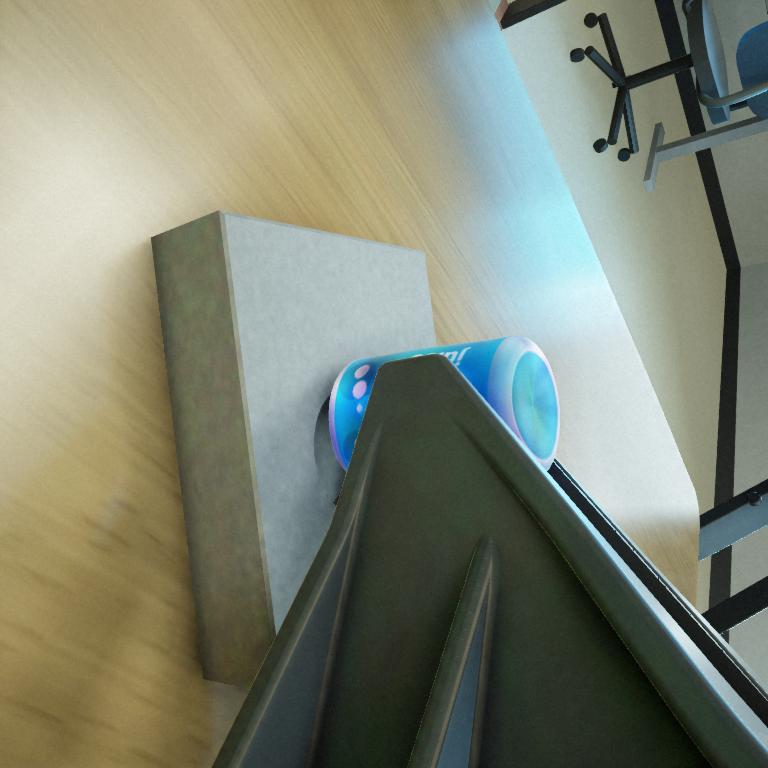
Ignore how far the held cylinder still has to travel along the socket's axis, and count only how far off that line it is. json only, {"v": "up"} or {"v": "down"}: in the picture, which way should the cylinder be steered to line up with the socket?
{"v": "down"}

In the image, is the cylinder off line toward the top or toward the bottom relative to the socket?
Toward the top

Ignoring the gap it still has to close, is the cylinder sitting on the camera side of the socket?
Yes

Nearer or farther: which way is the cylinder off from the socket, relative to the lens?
Nearer
